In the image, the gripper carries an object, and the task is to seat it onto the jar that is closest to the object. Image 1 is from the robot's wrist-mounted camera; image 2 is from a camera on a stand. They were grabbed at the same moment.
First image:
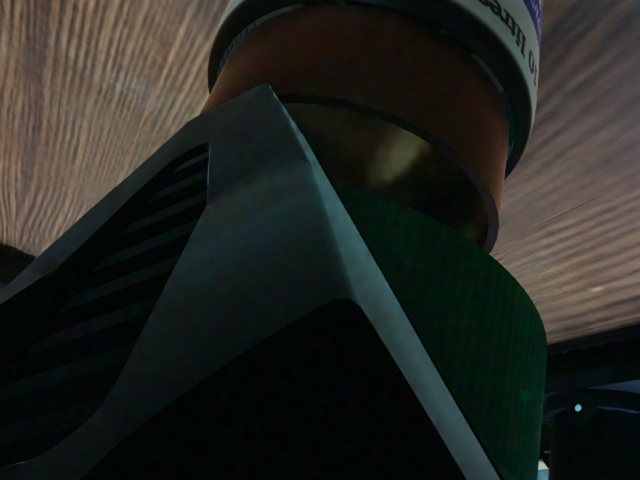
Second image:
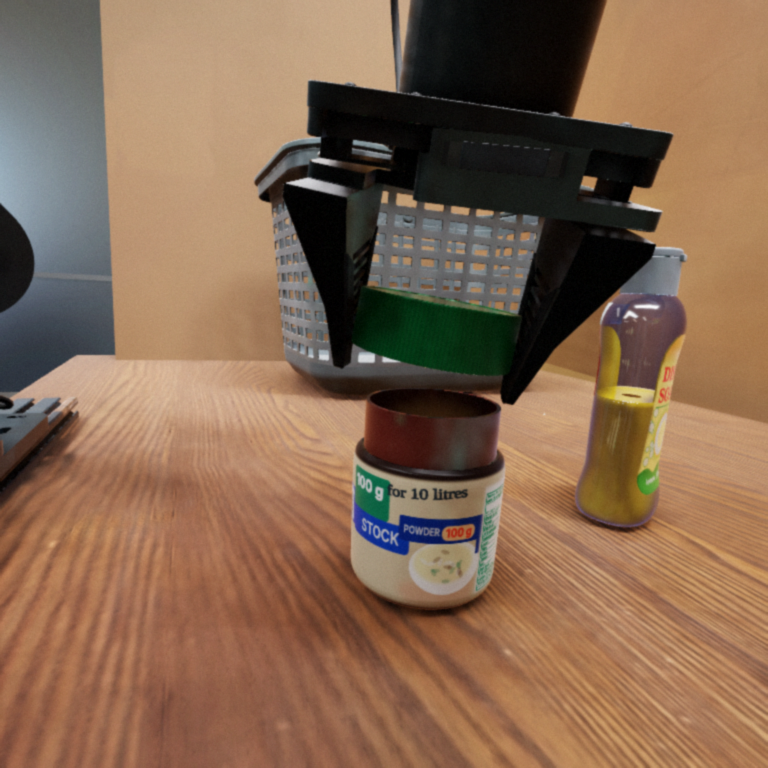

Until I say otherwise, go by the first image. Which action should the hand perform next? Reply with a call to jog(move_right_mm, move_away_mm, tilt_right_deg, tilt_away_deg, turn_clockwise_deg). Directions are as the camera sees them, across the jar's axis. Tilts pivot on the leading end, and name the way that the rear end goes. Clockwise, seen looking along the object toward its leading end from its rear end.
jog(-4.3, 0.0, 3, 7, 0)
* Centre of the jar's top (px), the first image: (334, 214)
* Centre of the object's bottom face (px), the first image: (328, 323)
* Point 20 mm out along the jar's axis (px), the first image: (305, 310)
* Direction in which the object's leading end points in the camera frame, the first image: [0.29, -0.75, 0.60]
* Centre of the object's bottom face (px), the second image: (429, 353)
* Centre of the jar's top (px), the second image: (432, 401)
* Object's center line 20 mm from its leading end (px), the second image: (439, 307)
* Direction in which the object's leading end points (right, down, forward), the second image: [-0.18, 0.96, 0.23]
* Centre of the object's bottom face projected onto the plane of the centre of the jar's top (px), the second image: (426, 402)
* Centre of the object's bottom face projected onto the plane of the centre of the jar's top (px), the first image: (356, 220)
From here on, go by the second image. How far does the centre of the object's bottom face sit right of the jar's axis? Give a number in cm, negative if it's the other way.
-0.3
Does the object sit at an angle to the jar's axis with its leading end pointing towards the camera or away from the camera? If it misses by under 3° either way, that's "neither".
neither
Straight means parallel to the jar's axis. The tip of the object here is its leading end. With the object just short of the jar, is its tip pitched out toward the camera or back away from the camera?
Back away from the camera
